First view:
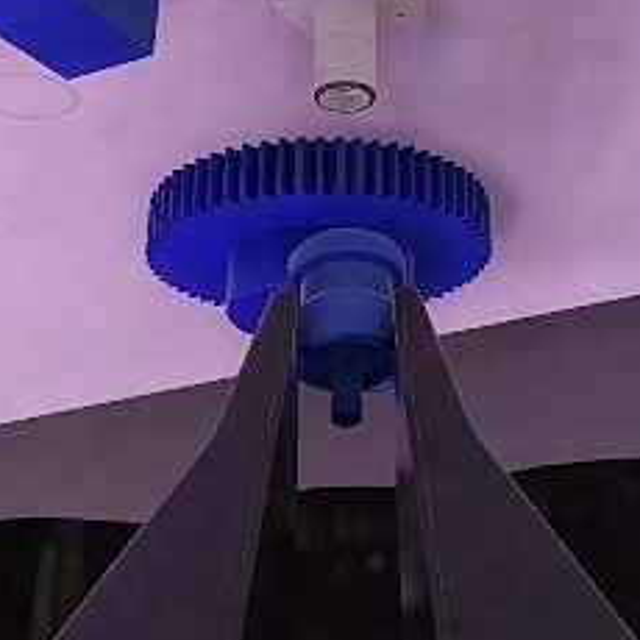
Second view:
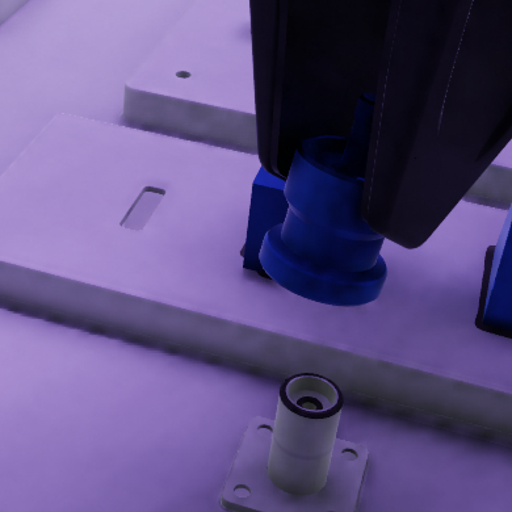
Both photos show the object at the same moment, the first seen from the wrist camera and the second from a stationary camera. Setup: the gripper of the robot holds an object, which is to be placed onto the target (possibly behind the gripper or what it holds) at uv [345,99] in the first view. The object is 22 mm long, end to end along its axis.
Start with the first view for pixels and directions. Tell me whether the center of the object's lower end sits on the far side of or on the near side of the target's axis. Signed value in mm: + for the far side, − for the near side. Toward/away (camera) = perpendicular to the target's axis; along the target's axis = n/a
+3.6

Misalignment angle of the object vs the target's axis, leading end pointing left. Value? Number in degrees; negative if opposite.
0

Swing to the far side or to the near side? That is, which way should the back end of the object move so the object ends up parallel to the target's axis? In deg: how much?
Far side, 13 degrees

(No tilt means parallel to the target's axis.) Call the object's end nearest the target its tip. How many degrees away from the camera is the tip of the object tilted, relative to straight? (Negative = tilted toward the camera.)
13°
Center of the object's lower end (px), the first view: (347, 260)
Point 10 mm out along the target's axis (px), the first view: (345, 167)
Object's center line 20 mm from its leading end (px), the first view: (347, 402)
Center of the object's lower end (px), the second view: (318, 275)
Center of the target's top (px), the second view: (312, 393)
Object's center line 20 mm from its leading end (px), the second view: (370, 118)
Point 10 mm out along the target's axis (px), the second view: (323, 334)
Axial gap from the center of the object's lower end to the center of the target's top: 21.3 mm
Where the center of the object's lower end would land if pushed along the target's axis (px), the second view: (295, 406)
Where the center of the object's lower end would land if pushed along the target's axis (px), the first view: (347, 112)

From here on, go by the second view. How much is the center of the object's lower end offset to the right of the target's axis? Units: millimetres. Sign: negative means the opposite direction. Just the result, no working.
-1.8

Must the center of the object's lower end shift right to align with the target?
Yes

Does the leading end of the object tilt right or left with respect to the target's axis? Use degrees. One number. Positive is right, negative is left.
-7

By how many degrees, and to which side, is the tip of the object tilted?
7° to the left
